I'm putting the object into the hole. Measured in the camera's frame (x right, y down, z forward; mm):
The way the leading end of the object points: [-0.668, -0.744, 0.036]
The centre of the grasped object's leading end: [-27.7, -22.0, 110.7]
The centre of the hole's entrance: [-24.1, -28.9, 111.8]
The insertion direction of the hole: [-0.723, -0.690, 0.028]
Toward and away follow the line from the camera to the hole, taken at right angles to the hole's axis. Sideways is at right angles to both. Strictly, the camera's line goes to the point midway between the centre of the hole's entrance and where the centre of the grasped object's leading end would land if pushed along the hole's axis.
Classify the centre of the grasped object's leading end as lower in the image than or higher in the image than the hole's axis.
Lower
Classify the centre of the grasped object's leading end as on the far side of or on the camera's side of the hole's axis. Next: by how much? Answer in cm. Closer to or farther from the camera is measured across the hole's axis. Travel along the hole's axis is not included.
Camera's side, 0.1 cm
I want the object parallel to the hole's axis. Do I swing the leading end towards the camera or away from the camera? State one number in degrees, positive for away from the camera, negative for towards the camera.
0
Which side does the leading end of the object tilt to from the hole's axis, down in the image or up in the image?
Up
